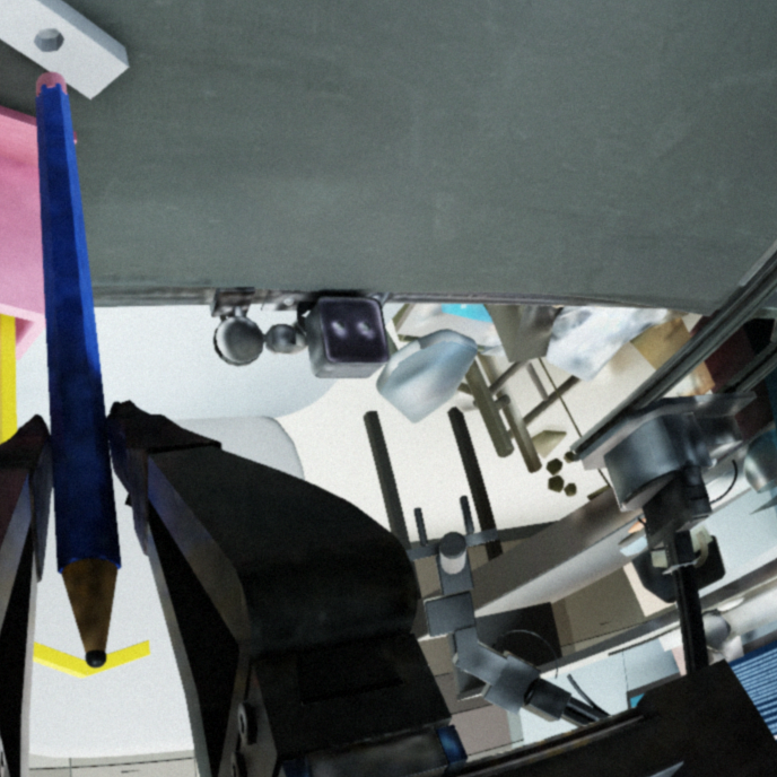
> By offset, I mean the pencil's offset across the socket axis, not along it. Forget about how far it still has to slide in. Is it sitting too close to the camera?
Yes
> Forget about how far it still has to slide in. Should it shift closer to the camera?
No
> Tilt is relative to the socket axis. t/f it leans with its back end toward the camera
true
